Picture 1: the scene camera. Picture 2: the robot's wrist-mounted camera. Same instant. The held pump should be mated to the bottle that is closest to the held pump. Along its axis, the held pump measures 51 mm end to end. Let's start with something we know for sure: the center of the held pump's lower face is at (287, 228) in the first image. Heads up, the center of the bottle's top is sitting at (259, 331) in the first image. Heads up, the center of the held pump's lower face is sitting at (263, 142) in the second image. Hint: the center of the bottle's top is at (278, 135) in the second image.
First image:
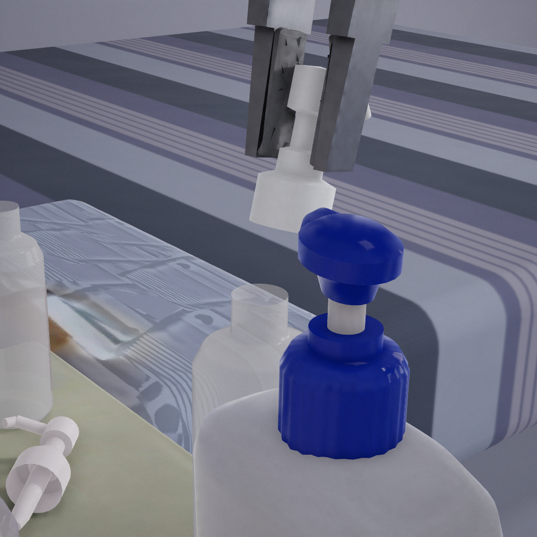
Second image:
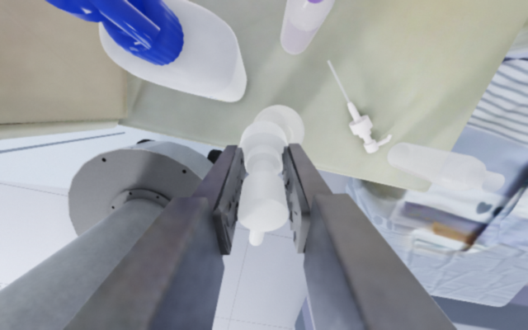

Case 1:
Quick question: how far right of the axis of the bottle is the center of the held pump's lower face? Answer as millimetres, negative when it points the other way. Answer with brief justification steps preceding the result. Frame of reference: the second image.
Leading end at (263, 142), bottle at (278, 135)
Gap along the axis ≈ 39.4 mm
Pushed straight on, it lands at (264, 133)
Its miss has a component of 14.6 px left
Scale that way ≈ 1.28 px/mm
Offset = 14.6 / 1.28 = 11.4 mm
=> -11.4

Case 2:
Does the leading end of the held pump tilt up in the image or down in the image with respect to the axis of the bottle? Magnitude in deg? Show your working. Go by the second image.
Leading end at (263, 142)
50 mm back along its center line: (261, 218)
If it were straight, that would be at (262, 172)
The difference has a component of 50.0 px down in the image
At about 3.07 px/mm, that's 50.0 / 3.07 = 16.3 mm
Its rear end leans asin(16.3 / 50) = 19° that way, so its leading end points up in the image
=> Up, 19°
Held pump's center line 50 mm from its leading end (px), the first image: (323, 72)
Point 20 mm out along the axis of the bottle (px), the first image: (260, 276)
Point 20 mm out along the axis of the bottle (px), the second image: (281, 138)
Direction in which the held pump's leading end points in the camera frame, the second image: [0.01, -0.59, 0.81]
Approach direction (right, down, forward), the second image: [0.01, -0.29, 0.96]
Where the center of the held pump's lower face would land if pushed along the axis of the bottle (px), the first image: (284, 341)

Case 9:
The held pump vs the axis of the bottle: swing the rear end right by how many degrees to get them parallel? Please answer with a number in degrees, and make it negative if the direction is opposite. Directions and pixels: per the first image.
-12

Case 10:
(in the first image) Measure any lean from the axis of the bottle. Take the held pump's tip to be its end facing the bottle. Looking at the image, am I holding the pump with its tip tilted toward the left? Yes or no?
Yes
